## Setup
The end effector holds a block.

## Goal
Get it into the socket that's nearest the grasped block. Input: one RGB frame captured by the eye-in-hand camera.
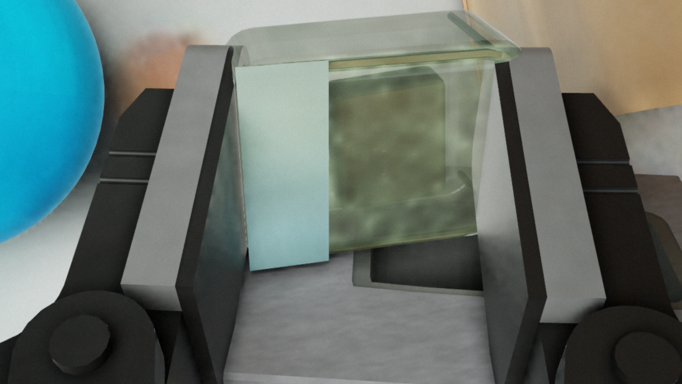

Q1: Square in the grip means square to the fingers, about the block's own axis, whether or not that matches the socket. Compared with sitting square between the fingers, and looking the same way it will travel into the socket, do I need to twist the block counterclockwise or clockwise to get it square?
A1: clockwise

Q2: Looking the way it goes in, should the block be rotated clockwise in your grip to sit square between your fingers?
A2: Yes

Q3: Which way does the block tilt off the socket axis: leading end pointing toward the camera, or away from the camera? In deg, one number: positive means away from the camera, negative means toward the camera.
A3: 0.6

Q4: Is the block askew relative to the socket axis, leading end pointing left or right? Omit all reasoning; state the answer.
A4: right

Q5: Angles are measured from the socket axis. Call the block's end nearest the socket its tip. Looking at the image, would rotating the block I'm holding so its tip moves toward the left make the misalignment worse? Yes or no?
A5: No

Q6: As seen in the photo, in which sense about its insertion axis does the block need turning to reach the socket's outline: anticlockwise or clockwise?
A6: clockwise

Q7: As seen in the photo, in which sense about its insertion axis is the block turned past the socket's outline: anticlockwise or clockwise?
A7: anticlockwise

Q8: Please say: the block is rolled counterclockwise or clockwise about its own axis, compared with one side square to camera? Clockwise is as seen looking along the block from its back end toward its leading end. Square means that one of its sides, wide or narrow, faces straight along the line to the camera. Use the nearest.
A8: counterclockwise
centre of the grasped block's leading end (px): (365, 233)
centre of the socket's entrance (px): (517, 248)
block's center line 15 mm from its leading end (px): (366, 135)
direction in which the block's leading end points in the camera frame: [0.04, 0.84, 0.54]
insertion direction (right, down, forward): [0.00, 0.85, 0.53]
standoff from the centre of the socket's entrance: 0.8 mm
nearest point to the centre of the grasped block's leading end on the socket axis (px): (518, 243)
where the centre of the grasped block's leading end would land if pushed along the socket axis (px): (365, 238)
